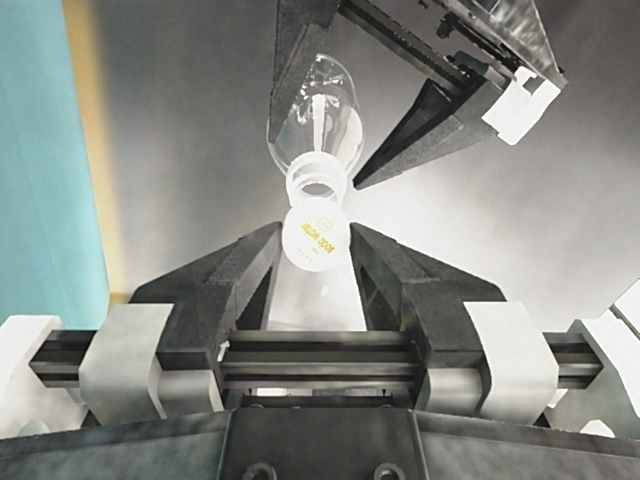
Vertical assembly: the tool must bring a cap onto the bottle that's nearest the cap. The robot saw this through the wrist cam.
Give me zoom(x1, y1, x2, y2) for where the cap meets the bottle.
zoom(240, 180, 360, 300)
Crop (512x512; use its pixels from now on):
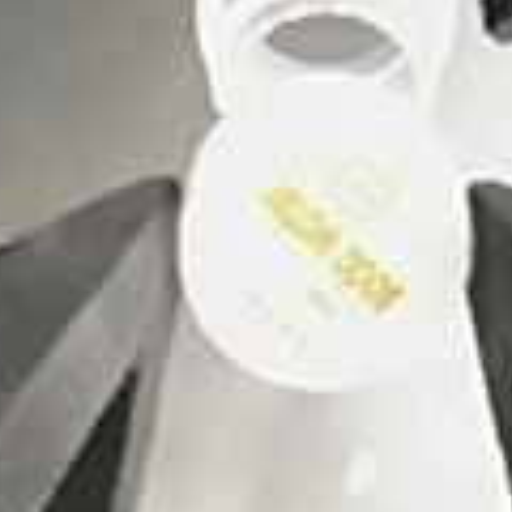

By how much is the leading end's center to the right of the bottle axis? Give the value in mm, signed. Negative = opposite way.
-0.4

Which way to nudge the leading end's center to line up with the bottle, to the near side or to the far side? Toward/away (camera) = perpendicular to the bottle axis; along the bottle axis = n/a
Near side

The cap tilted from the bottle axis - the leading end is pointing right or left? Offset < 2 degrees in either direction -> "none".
none

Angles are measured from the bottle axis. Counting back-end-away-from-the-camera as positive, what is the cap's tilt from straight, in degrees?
-22 degrees
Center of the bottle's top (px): [325, 95]
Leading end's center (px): [323, 209]
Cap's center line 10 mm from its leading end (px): [324, 232]
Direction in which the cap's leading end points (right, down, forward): [-0.02, -0.27, 0.96]
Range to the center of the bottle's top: 17.8 cm

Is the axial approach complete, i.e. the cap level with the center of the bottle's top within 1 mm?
No
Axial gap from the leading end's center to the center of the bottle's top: 11.1 mm
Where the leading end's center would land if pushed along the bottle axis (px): [323, 153]
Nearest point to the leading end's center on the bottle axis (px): [326, 149]
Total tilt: 22 degrees
